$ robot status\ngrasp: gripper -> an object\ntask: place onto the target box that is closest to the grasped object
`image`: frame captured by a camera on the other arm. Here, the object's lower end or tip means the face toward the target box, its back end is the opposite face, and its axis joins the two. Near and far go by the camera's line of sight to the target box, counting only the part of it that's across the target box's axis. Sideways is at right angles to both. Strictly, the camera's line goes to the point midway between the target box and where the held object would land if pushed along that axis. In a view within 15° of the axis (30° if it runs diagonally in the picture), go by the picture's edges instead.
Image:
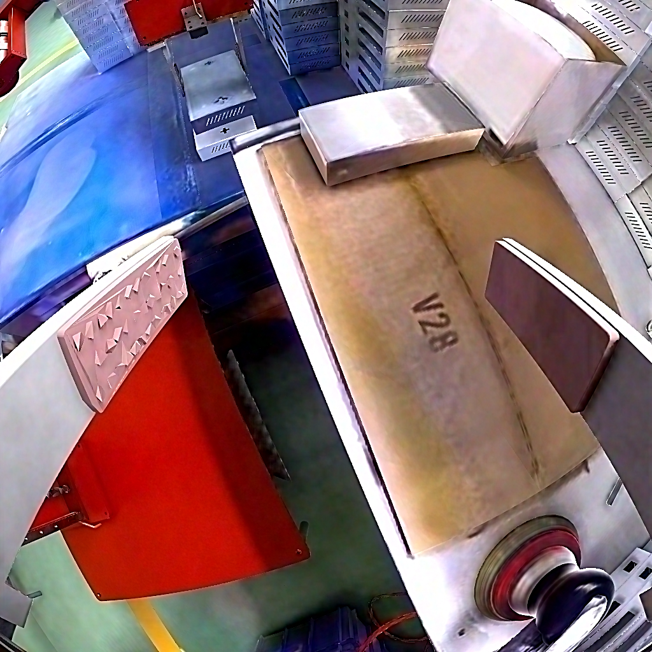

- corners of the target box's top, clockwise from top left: (186, 90), (237, 72), (257, 128), (196, 150)
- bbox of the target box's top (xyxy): [186, 72, 257, 150]
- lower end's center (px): (218, 93)
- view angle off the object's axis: 57°
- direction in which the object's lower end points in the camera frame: [0.02, 0.23, 0.97]
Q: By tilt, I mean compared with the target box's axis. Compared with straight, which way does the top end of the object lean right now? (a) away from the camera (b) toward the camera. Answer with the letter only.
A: a
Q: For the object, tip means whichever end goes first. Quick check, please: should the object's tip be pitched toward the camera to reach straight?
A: No
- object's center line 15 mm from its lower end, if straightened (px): (215, 86)
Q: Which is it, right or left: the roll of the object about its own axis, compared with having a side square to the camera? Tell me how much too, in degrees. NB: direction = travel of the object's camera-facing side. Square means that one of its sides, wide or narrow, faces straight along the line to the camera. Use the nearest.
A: 1° left
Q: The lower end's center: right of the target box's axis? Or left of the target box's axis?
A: right
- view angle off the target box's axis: 52°
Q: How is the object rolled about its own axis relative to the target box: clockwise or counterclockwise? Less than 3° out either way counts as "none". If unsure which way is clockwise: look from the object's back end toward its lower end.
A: none
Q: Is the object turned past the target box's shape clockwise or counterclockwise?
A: counterclockwise
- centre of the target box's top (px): (218, 106)
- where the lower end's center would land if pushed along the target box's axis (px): (222, 105)
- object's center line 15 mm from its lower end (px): (215, 86)
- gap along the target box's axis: 26.4 mm
